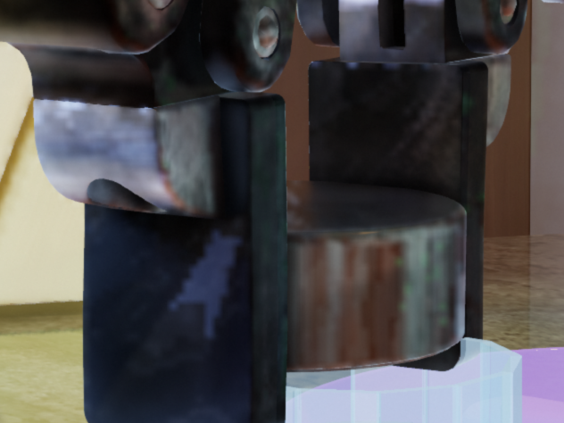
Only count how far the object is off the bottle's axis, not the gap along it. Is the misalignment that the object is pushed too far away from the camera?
Yes
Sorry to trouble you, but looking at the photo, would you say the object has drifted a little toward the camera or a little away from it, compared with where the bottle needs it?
away
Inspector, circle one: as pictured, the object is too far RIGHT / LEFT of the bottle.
Left
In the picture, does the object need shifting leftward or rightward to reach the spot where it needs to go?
It needs shifting rightward.
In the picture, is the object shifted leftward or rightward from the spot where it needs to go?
It's shifted leftward.
